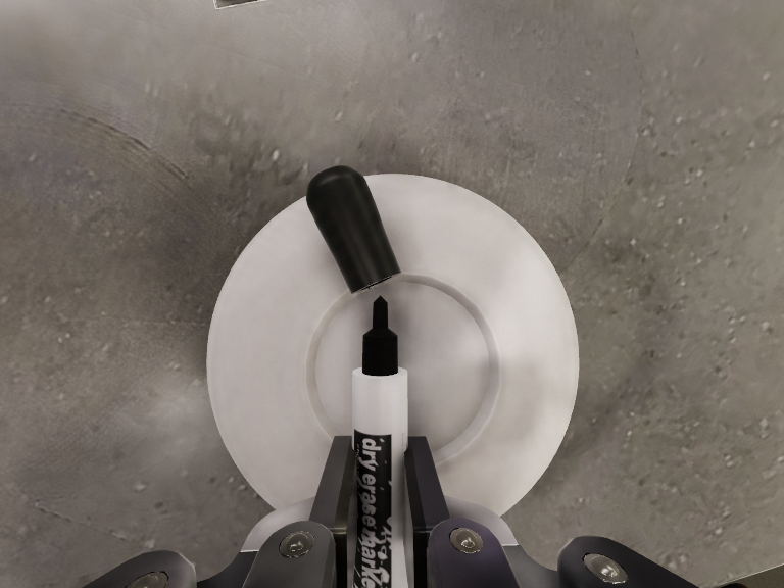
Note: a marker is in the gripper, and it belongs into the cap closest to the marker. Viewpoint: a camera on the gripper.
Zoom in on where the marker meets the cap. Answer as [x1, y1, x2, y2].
[280, 200, 470, 390]
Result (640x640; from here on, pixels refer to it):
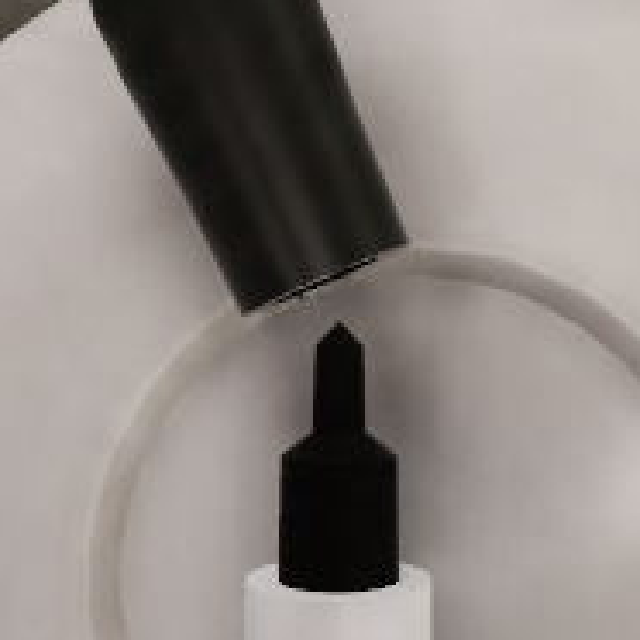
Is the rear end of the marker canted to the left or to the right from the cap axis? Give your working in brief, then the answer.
Leading end at (339, 320)
20 mm back along its center line: (338, 565)
If it were straight, that would be at (438, 544)
The difference has a component of 99.7 px to the left
At about 12.28 px/mm, that's 99.7 / 12.28 = 8.1 mm
Its rear end leans asin(8.1 / 20) = 24° that way, so its leading end points to the right
Answer: left
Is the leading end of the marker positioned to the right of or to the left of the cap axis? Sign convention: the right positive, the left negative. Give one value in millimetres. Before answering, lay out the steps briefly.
Leading end at (339, 320), cap at (326, 280)
Gap along the axis ≈ 3.8 mm
Pushed straight in, it lands at (320, 278)
Its miss has a component of 4.7 px to the left
Scale that way ≈ 11.74 px/mm
Offset = 4.7 / 11.74 = 0.4 mm
Answer: -0.4
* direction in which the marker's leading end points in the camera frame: [0.00, -1.00, 0.00]
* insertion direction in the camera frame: [-0.40, -0.91, 0.00]
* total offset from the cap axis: 7.8 mm
